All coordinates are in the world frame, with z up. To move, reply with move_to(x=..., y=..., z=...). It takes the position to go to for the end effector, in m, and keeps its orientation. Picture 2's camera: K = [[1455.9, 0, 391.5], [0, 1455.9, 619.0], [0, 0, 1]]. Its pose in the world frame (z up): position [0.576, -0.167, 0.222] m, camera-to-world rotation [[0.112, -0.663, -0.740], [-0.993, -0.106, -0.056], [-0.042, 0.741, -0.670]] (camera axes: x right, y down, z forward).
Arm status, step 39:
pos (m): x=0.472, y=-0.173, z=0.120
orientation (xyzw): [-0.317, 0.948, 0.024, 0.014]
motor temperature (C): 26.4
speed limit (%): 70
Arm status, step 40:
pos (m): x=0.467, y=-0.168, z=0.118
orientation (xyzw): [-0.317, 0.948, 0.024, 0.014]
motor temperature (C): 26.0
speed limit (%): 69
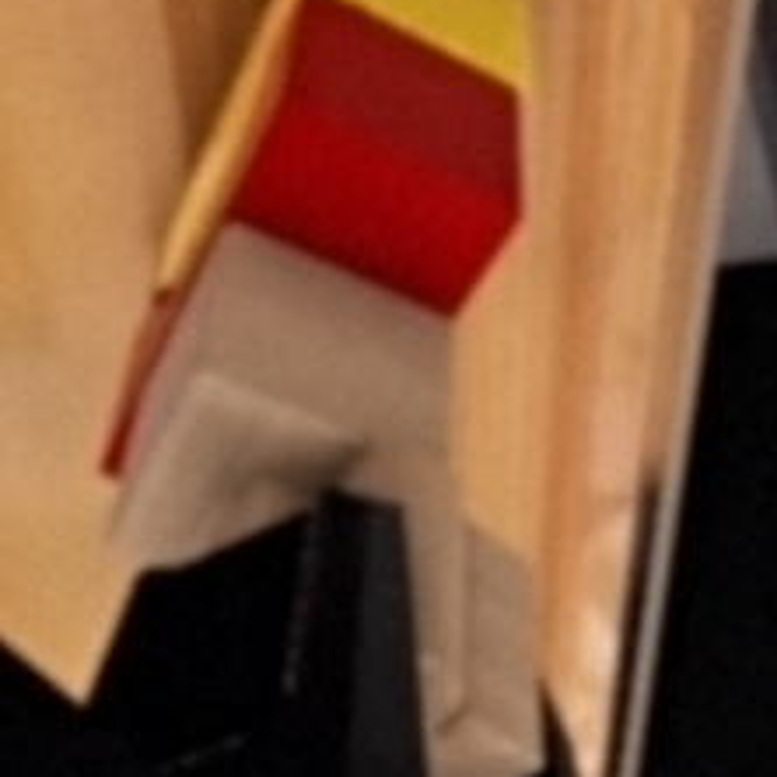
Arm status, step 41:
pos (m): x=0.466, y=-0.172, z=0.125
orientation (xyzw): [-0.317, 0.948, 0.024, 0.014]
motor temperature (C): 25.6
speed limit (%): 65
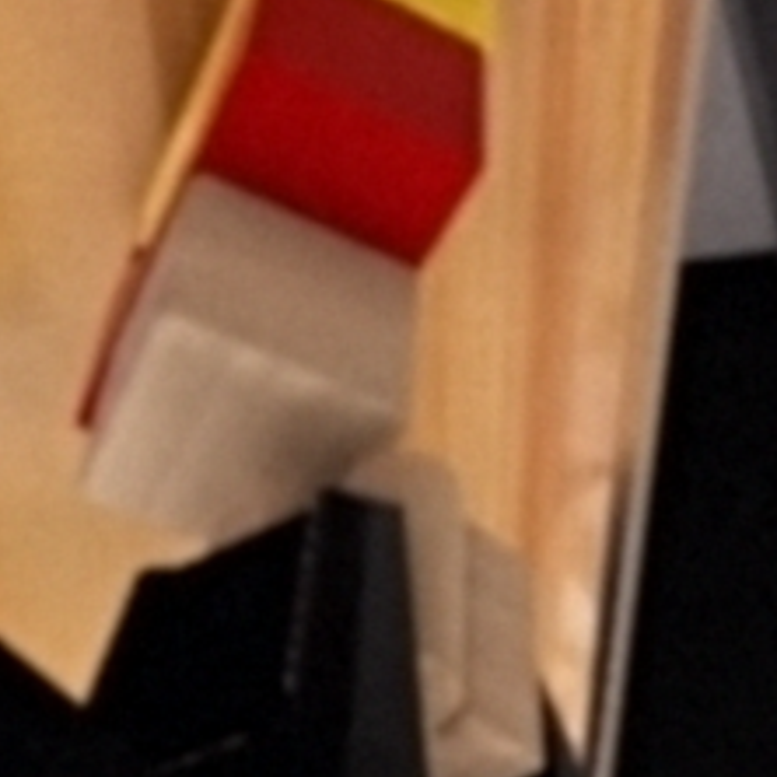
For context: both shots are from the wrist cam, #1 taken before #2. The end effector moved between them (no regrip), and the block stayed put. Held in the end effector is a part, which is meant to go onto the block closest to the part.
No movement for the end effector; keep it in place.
move_to(x=0.466, y=-0.172, z=0.125)

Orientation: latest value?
[-0.317, 0.948, 0.024, 0.014]
